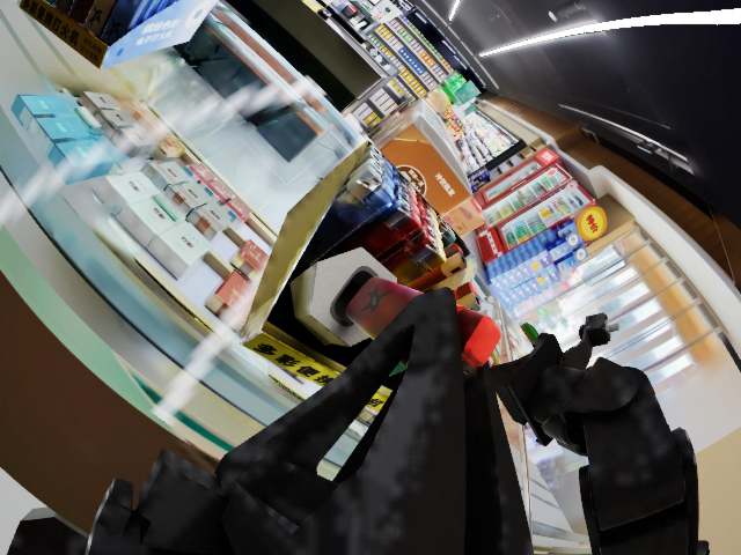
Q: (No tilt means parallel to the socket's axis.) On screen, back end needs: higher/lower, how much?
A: Higher, 15°
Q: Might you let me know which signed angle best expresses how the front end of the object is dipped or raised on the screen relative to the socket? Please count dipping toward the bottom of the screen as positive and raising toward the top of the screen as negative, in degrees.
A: -15°
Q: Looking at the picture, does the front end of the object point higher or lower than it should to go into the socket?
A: higher
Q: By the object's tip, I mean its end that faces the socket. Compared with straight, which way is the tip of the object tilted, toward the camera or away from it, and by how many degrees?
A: Away from the camera, 6°
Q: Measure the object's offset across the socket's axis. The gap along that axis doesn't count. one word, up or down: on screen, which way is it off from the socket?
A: down
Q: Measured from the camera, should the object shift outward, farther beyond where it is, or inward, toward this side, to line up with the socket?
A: Inward
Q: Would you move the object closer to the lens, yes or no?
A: Yes
